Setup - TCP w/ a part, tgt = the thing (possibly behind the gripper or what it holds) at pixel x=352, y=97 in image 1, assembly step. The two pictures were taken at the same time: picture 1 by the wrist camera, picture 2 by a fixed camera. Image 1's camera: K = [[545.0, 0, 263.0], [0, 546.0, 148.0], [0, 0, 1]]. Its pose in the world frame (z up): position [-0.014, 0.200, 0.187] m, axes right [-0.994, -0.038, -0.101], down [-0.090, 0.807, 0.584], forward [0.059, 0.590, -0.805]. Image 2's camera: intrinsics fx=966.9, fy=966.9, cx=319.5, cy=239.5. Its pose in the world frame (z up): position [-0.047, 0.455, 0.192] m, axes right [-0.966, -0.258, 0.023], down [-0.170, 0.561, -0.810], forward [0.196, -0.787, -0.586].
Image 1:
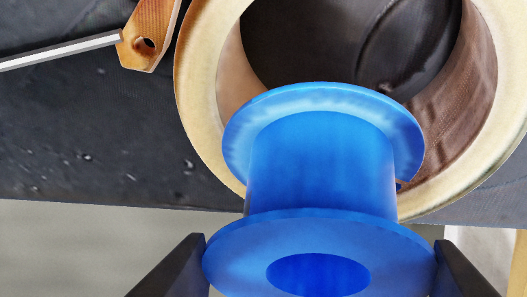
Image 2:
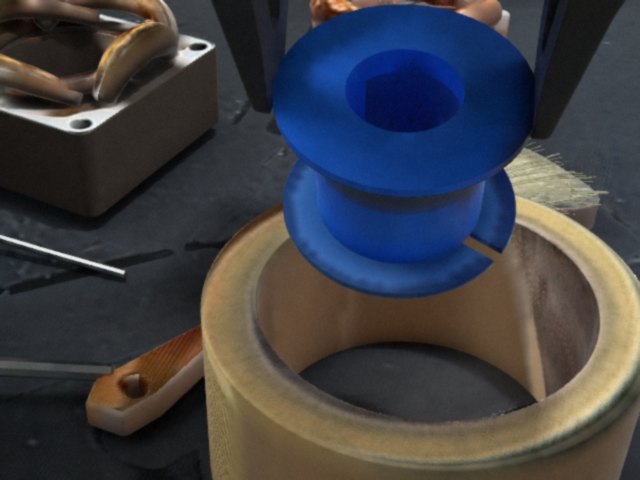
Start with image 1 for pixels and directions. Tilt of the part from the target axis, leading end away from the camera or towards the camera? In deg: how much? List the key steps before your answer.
If it were straight, the part would be seen about 36° from end-on
It's seen about 53° from end-on
Its tail end leans 53 - 36 = 17° away from the camera, so its leading end points towards the camera
So: Towards, 17°
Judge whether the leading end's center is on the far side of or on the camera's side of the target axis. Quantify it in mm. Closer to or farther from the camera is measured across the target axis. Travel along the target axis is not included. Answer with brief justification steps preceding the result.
Image 1: leading end at (321, 151), target at (352, 97)
Image 2: leading end at (398, 203), target at (427, 295)
Let g be the gap along the axis, d the offset away from image 1's camera, and s the offset to the right in image 1
s ≈ -8.5 mm
In image 1 it looks 12.7 mm out along the axis: 0.51 g + 0.86 d + 0.05 s = 12.7
In image 2 it looks 18.9 mm out along the axis: 0.78 g - 0.62 d + 0.02 s = 18.9
Solving: g = 24.9 mm, d = 0.5 mm
So: Far side, 0.5 mm
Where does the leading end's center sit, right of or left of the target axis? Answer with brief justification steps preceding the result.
Leading end at (321, 151), target at (352, 97)
Gap along the axis ≈ 24.8 mm
Pushed straight in, it lands at (322, 100)
Its miss has a component of 30.0 px left
Scale that way ≈ 3.51 px/mm
Offset = 30.0 / 3.51 = 8.5 mm
So: Left
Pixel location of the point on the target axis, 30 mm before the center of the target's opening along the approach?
(356, 161)
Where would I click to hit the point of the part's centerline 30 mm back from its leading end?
(319, 260)
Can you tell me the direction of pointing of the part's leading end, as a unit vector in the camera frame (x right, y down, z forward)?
[0.08, -0.79, 0.60]
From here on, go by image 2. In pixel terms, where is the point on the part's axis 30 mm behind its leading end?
(404, 104)
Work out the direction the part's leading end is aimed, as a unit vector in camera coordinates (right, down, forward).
[0.03, 0.61, 0.79]
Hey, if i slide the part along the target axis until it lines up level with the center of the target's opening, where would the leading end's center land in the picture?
(391, 292)
